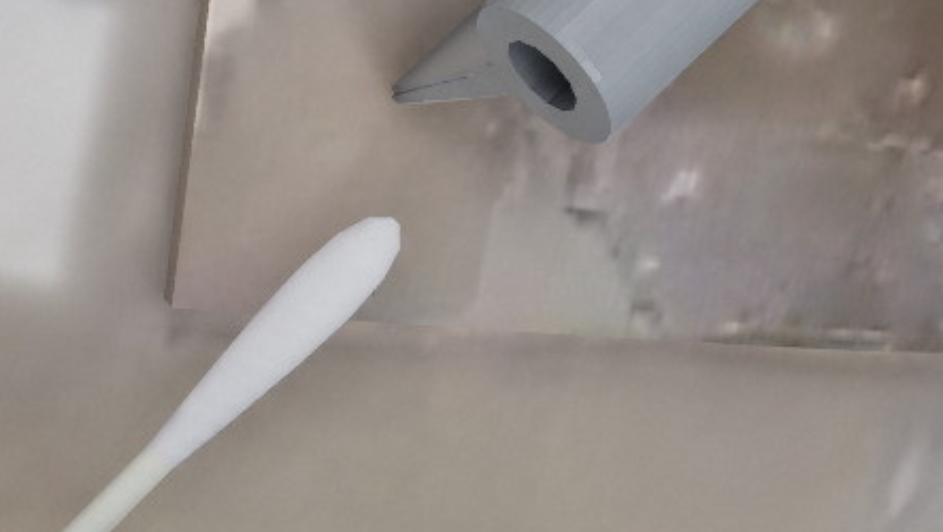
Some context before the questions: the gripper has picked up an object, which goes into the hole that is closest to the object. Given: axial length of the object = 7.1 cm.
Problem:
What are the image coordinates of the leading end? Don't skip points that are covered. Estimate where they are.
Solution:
(394, 222)
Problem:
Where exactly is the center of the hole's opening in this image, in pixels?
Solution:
(541, 76)
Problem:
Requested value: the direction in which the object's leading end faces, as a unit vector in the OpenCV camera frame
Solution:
[0.70, -0.69, 0.15]
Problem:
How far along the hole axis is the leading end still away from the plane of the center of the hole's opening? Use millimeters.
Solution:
13.9 mm
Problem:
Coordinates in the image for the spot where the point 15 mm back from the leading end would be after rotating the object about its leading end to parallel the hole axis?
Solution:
(234, 370)
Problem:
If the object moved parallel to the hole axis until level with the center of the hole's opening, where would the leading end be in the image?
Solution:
(538, 89)
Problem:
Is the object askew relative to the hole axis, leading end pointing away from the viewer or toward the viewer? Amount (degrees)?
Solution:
4° away
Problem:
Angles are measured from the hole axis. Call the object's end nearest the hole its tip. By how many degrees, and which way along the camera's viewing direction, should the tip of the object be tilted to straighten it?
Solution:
4° toward the camera
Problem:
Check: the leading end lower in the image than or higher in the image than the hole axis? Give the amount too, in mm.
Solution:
0.5 mm lower
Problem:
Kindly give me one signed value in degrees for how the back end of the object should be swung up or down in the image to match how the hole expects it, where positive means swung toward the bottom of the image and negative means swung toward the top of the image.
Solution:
-2°
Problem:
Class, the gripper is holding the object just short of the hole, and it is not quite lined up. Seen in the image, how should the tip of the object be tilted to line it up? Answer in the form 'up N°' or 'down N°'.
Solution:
down 2°
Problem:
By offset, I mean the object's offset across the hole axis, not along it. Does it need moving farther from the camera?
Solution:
No.
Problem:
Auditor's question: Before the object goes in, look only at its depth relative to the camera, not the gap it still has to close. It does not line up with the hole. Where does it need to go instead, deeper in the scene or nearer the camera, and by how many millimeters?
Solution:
Nearer the camera, 2.2 mm
